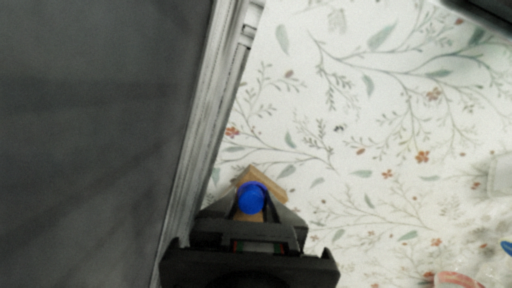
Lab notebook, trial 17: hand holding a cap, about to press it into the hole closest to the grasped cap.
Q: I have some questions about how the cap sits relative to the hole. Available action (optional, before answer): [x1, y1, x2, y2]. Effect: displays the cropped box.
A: [210, 150, 310, 250]
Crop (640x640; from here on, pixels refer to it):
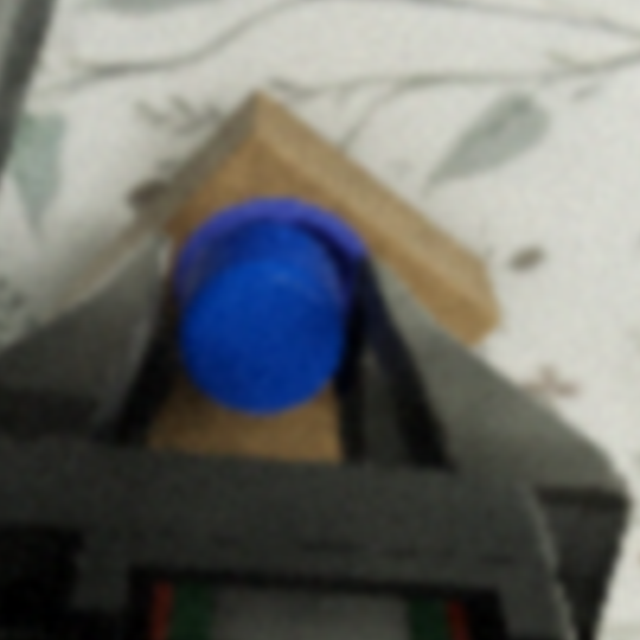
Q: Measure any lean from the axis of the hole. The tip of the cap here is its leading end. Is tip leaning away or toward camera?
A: away
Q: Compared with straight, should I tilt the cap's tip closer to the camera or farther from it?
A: Closer to the camera.
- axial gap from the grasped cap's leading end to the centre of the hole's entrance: 3 mm
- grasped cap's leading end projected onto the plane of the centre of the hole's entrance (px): (262,284)
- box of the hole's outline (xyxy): [193, 216, 356, 354]
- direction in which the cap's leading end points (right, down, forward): [-0.02, -0.20, 0.98]
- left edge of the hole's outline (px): (193,284)
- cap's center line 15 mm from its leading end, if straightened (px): (259,345)
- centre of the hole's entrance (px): (274,286)
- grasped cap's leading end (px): (261,292)
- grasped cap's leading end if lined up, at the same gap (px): (274,295)
